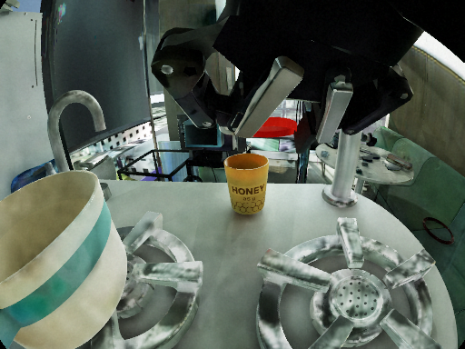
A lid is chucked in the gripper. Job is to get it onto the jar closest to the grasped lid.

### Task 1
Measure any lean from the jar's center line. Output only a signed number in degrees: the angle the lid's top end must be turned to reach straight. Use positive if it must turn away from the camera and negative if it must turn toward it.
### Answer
-25.5

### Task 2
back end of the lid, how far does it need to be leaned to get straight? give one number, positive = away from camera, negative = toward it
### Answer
-25.5°

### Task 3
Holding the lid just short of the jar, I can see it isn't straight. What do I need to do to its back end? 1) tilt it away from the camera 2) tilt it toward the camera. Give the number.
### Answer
2

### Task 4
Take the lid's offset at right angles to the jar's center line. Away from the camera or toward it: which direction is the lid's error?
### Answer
Toward the camera.

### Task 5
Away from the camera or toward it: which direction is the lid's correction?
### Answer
Away from the camera.

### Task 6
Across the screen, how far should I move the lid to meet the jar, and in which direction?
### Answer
22 mm to the left

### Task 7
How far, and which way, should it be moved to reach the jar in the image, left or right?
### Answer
22 mm left

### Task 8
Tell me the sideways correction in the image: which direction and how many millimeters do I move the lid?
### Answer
Left, 22 mm
